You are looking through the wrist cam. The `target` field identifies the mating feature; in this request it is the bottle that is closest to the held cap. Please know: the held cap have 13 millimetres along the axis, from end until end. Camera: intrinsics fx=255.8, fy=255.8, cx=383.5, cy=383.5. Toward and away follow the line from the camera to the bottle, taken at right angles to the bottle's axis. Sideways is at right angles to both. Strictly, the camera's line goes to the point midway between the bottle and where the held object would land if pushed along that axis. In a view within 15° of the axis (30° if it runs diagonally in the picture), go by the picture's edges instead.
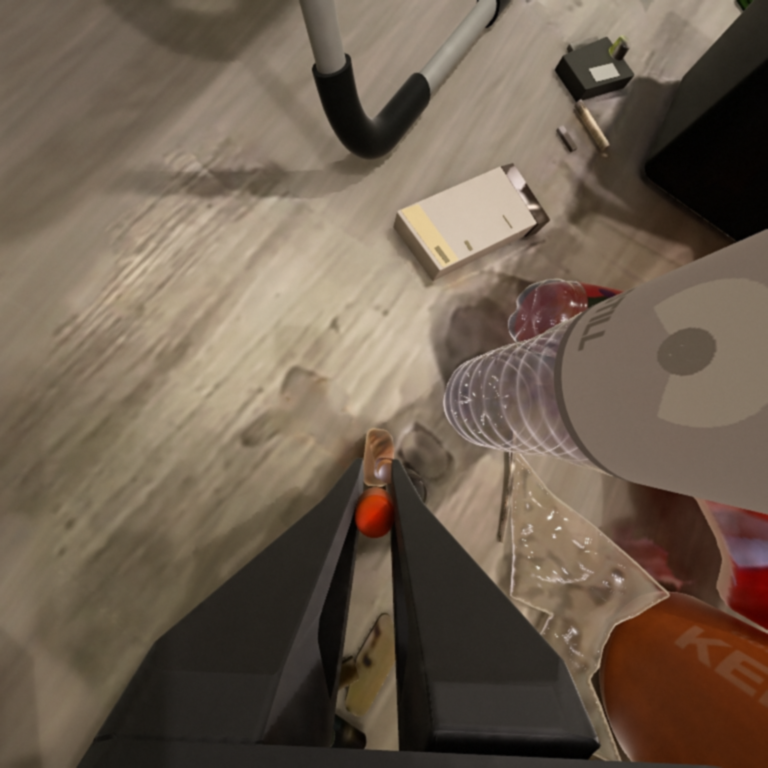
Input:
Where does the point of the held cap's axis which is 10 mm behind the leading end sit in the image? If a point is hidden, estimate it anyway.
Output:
[374, 514]
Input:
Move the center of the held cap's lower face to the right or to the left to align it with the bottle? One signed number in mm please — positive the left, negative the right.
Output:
-10.4
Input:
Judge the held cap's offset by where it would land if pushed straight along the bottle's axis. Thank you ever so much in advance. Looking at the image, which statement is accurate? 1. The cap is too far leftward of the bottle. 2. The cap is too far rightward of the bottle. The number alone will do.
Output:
1
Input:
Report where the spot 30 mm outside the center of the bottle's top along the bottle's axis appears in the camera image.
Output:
[402, 492]
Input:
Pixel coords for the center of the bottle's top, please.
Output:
[388, 473]
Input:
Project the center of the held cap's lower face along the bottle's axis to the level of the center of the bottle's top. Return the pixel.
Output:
[368, 483]
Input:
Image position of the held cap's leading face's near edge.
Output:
[367, 488]
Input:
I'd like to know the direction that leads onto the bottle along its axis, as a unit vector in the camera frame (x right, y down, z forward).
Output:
[-0.15, 0.11, 0.98]
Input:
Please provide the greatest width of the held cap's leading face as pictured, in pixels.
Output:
39
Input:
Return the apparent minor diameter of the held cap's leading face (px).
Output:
36
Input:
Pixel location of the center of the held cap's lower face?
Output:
[375, 505]
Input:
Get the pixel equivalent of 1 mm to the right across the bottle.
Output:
2.2
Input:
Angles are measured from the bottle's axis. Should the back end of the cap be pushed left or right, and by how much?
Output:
Right, 4.1°
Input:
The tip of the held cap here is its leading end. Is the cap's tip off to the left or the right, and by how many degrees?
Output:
The right, 4.1°
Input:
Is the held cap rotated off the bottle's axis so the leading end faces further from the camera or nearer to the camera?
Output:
further
